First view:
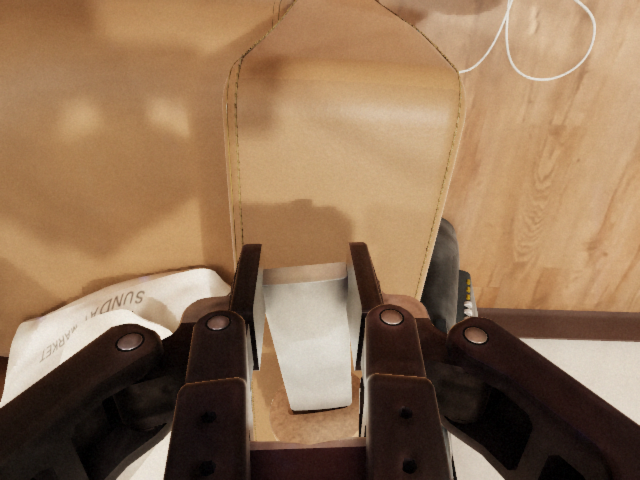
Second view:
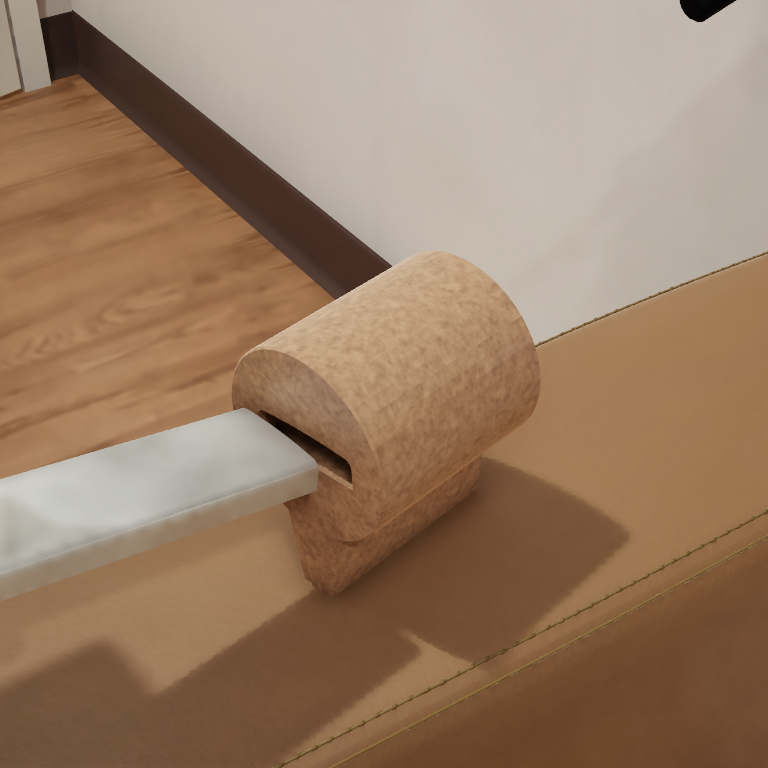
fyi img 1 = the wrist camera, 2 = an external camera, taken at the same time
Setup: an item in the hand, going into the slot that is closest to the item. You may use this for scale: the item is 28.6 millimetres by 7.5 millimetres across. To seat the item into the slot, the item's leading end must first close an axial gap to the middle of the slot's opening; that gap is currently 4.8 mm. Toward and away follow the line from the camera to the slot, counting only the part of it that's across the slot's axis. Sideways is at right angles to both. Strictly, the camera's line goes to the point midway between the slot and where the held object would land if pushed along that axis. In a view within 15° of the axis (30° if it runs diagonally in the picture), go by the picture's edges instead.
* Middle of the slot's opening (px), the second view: [304, 447]
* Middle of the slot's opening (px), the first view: [318, 404]
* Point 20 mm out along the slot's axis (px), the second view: [235, 492]
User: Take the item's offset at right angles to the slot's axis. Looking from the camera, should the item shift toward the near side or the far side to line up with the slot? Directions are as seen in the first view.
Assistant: Far side
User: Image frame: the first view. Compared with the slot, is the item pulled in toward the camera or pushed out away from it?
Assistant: Pulled in
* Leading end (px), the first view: [321, 401]
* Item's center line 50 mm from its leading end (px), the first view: [312, 343]
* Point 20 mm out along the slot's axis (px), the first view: [309, 377]
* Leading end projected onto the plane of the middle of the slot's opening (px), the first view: [323, 408]
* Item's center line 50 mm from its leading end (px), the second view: [71, 511]
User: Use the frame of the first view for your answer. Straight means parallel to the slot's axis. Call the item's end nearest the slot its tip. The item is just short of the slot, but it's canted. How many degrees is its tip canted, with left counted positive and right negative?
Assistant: +4.0°
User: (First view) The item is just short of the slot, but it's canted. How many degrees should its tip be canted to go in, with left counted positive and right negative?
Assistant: -4.0°
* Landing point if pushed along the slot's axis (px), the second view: [295, 434]
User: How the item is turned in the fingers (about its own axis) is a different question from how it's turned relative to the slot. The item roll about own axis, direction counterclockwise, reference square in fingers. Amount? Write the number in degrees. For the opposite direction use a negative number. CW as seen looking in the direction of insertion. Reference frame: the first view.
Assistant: 1.2
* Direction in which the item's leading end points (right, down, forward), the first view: [0.07, 0.72, 0.69]
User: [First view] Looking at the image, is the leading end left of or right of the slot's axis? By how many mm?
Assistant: Right, 2 mm
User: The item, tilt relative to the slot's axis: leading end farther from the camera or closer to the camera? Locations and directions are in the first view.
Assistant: Farther
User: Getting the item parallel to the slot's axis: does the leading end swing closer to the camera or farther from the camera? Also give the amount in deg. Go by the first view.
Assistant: Closer, 12.7°
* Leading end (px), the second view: [279, 445]
